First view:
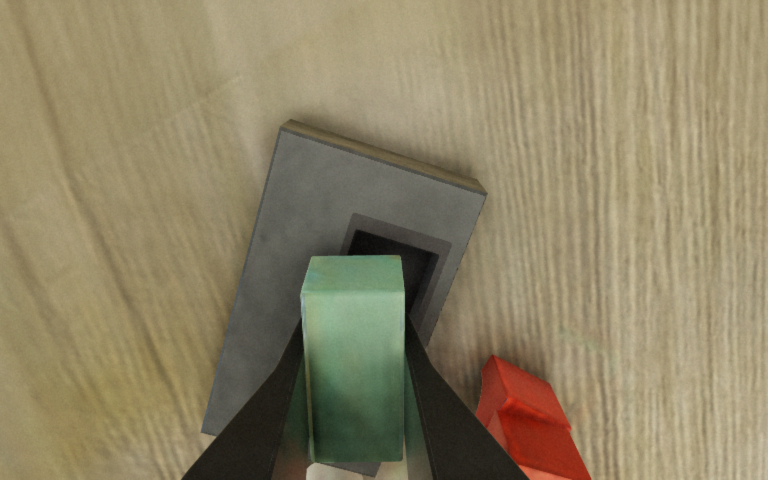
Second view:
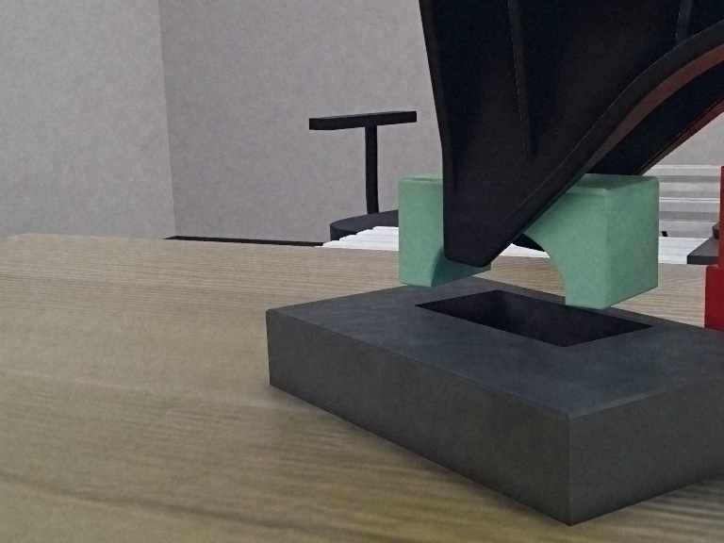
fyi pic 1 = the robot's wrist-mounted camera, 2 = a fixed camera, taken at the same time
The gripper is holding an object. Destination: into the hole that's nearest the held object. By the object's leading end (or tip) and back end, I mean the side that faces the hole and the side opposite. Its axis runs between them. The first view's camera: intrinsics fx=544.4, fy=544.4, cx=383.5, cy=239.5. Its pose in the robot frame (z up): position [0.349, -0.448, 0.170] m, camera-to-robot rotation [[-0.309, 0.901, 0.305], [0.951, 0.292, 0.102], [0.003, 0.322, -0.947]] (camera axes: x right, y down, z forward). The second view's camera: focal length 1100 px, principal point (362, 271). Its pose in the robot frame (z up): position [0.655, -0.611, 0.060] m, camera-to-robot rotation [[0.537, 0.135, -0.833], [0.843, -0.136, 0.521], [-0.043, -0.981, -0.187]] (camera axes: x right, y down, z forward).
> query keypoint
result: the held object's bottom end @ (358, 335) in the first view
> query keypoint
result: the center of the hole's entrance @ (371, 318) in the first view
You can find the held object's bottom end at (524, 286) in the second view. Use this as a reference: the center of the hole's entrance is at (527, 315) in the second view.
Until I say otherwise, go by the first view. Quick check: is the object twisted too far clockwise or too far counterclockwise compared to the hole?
counterclockwise
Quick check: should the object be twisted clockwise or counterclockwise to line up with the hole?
clockwise
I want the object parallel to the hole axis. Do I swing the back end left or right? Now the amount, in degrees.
Left, 0.5°
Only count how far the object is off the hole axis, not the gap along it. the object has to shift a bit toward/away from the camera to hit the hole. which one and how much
toward, 2.5 mm
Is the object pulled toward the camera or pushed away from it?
pushed
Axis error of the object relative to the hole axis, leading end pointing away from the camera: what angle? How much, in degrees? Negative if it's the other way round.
-0.6
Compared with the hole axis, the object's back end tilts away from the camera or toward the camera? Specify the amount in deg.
Away, 0.6°
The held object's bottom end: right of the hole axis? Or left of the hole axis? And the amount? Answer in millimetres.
Left, 4.3 mm
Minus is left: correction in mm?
4.3 mm
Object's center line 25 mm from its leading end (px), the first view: (355, 376)
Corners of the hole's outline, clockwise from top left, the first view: (355, 228), (440, 254), (385, 398), (307, 376)
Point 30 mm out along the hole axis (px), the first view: (369, 362)
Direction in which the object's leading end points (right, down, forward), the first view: [-0.01, -0.33, 0.94]
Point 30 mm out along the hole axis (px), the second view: (525, 203)
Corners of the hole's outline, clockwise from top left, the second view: (412, 305), (497, 289), (655, 326), (563, 347)
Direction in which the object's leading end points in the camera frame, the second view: [0.03, 0.98, 0.19]
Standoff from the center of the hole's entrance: 9.0 mm
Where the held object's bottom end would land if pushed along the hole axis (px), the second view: (525, 319)
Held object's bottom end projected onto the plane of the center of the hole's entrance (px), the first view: (359, 323)
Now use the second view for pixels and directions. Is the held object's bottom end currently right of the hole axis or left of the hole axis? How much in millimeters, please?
Left, 0.4 mm
